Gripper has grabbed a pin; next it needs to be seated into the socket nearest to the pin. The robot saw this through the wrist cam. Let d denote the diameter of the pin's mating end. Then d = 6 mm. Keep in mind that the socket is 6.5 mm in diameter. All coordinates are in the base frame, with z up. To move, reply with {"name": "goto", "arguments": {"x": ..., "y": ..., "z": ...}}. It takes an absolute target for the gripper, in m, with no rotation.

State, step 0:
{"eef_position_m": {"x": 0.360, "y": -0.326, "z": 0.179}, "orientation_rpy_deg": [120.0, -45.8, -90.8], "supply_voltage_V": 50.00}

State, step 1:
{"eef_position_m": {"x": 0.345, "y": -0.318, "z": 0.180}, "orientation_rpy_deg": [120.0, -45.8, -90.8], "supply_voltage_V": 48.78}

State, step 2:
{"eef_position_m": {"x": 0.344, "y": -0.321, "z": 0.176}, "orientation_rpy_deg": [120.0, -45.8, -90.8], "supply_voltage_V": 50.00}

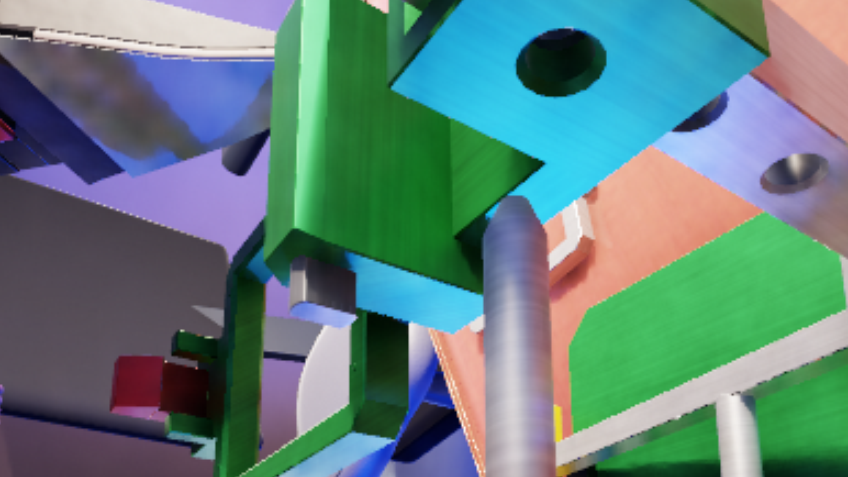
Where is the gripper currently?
{"x": 0.344, "y": -0.321, "z": 0.176}
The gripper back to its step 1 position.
{"name": "goto", "arguments": {"x": 0.345, "y": -0.318, "z": 0.180}}
